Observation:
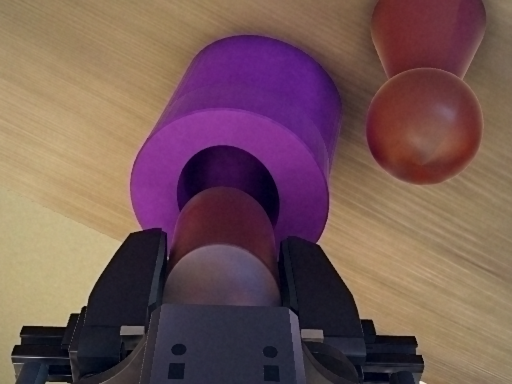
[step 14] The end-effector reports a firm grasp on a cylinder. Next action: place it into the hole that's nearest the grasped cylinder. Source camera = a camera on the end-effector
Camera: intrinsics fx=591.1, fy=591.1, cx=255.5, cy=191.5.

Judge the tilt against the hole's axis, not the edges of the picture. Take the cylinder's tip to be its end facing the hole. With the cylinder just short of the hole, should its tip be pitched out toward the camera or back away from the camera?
Out toward the camera

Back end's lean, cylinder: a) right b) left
a

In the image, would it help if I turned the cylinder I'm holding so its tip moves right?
Yes

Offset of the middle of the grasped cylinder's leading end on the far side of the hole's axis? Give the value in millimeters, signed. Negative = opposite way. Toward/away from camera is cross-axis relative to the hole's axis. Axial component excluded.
13.0

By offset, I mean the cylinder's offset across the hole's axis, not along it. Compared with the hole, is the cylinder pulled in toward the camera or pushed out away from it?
Pushed out

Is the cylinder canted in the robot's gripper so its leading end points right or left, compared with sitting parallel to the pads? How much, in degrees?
0 deg
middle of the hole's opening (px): (228,202)
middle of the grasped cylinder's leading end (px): (224,242)
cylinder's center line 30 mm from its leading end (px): (223,290)
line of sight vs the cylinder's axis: 28 deg
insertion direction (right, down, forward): [0.11, -0.50, 0.86]
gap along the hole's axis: 4.9 mm
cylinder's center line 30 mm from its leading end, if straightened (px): (209,300)
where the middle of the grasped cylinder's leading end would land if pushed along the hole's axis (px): (226,234)
